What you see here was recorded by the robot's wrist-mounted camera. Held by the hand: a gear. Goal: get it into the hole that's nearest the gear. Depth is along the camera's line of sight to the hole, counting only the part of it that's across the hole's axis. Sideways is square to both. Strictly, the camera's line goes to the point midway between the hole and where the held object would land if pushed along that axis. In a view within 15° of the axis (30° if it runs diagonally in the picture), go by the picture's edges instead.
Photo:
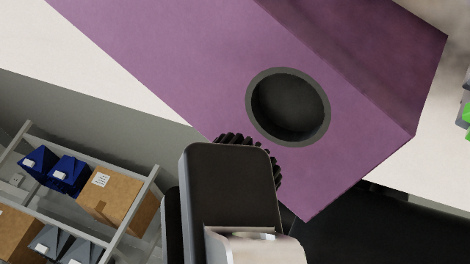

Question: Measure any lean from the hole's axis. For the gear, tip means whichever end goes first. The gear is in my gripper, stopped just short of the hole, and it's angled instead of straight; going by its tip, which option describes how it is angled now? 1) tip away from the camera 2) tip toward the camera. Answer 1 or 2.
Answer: 2
